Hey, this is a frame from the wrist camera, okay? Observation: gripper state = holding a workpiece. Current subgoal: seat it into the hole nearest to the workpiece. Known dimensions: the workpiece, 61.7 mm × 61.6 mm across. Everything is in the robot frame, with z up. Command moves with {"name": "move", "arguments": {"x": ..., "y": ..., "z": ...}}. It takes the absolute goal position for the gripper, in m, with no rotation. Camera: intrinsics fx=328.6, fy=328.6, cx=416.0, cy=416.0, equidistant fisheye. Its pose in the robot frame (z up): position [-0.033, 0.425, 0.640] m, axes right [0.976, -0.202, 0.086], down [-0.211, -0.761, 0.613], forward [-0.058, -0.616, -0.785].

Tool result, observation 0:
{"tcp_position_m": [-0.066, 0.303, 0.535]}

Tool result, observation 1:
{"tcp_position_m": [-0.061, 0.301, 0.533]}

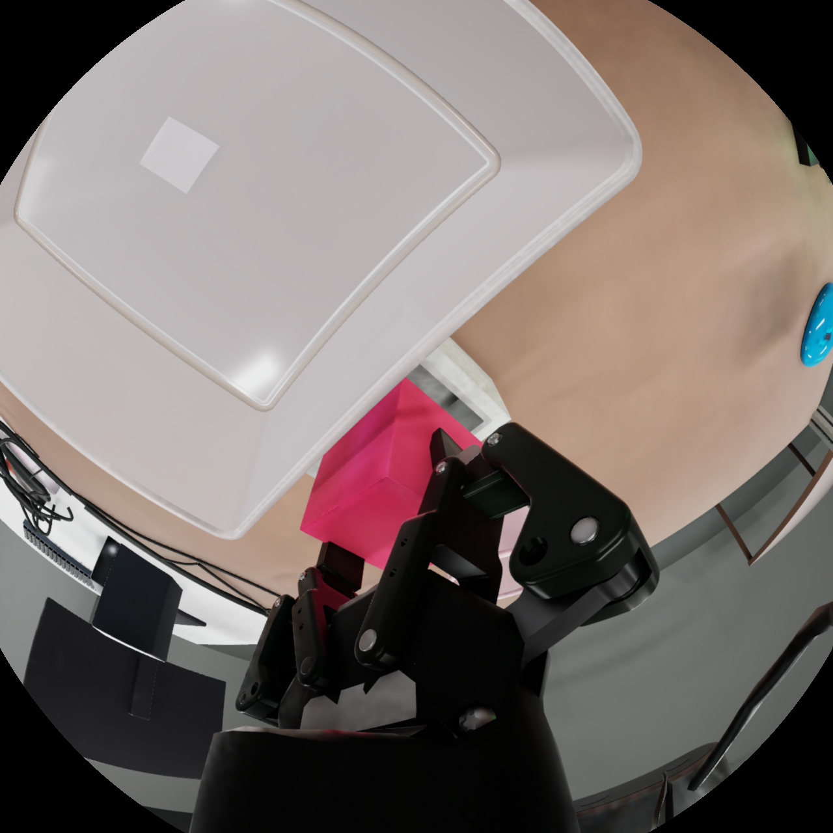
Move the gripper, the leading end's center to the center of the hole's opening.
{"name": "move", "arguments": {"x": -0.059, "y": 0.306, "z": 0.526}}
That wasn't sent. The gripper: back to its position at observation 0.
{"name": "move", "arguments": {"x": -0.066, "y": 0.303, "z": 0.535}}
